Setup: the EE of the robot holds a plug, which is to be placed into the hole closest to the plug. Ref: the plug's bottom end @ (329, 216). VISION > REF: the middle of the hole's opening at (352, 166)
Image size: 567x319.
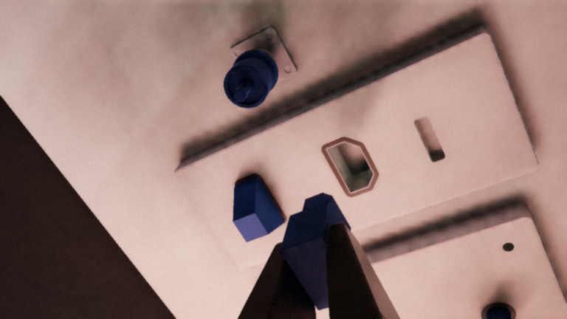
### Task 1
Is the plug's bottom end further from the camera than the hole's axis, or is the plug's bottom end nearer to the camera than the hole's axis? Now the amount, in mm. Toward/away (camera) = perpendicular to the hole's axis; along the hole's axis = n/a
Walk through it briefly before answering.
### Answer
Leading end at (329, 216), hole at (352, 166)
Gap along the axis ≈ 27.5 mm
Pushed straight in, it lands at (336, 171)
Its miss has a component of 7.4 px further from the camera
Scale that way ≈ 2.54 px/mm
Offset = 7.4 / 2.54 = 2.9 mm
Answer: 2.9 mm further
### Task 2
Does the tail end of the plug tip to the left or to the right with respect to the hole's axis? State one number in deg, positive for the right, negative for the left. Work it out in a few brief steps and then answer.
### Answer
Leading end at (329, 216)
20 mm back along its center line: (322, 259)
If it were straight, that would be at (323, 259)
The difference has a component of 0.4 px to the left
At about 3.81 px/mm, that's 0.4 / 3.81 = 0.1 mm
Its tail end leans asin(0.1 / 20) = 0° that way
Answer: 0
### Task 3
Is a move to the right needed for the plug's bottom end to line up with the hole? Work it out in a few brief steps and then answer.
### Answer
Leading end at (329, 216), hole at (352, 166)
Gap along the axis ≈ 27.5 mm
Pushed straight in, it lands at (336, 171)
Its miss has a component of 14.8 px to the left
Scale that way ≈ 2.92 px/mm
Offset = 14.8 / 2.92 = 5.1 mm
Answer: Yes
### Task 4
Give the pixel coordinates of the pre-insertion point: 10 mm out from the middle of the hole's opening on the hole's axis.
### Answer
(350, 180)
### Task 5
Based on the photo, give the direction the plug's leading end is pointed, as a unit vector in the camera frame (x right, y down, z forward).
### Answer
[0.18, -0.48, 0.86]
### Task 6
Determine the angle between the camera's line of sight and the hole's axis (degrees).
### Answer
29
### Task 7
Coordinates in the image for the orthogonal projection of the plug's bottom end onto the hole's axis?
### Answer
(347, 210)
